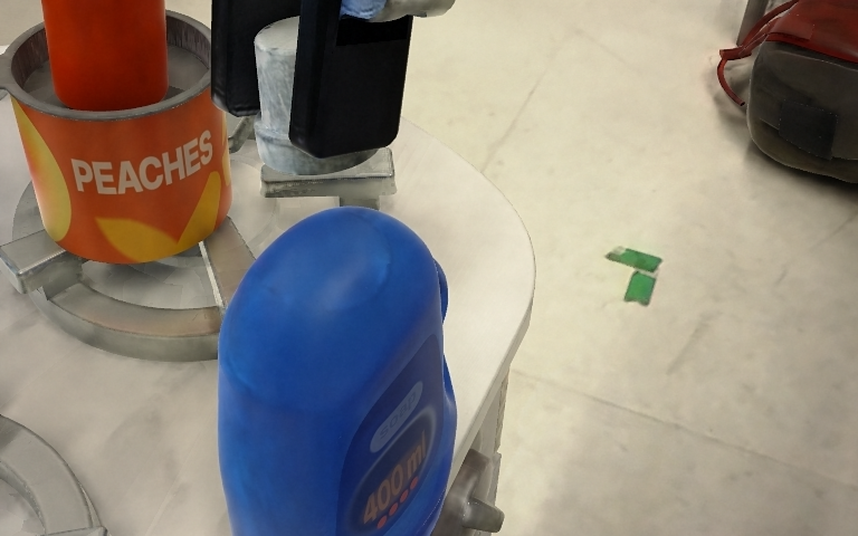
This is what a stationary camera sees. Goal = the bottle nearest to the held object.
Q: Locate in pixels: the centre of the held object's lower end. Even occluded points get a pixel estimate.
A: x=321, y=145
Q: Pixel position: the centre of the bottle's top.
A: x=338, y=234
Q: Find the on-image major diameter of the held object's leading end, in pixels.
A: 125 px
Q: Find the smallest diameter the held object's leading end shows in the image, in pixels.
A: 57 px
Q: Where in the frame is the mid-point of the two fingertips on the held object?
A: x=300, y=124
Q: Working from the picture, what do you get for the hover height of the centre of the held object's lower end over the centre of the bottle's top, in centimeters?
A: 1.82 cm
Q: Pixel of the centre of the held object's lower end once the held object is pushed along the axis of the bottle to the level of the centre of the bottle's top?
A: x=325, y=212
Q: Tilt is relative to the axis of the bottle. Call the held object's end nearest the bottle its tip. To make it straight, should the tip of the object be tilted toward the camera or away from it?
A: The tip should be tilted 11° away from the camera.
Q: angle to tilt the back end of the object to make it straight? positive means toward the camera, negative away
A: +11°
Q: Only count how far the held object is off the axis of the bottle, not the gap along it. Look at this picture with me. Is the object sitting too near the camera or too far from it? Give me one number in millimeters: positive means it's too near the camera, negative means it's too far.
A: -7.3 mm
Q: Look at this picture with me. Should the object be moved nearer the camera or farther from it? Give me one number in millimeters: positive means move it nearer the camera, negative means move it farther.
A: +7.3 mm
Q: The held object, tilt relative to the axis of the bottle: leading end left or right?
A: right
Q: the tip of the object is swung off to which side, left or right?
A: right
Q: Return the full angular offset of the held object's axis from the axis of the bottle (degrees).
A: 12°
